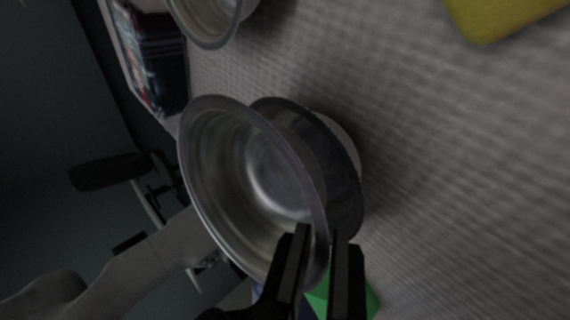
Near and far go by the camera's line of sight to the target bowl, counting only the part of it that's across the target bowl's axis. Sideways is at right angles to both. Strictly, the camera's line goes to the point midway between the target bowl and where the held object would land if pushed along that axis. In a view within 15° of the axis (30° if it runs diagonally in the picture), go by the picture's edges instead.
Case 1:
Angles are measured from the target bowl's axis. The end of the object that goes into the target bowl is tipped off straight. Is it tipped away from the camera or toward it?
away
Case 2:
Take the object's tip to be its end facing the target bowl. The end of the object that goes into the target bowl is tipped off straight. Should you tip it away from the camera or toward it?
toward
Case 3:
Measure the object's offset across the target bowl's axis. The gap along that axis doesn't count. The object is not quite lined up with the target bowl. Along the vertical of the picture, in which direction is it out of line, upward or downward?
Upward
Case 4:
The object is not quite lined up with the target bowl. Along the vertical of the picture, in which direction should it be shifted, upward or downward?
Downward
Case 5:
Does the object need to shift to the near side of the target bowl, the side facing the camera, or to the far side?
far
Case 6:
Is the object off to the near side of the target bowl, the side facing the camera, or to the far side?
near
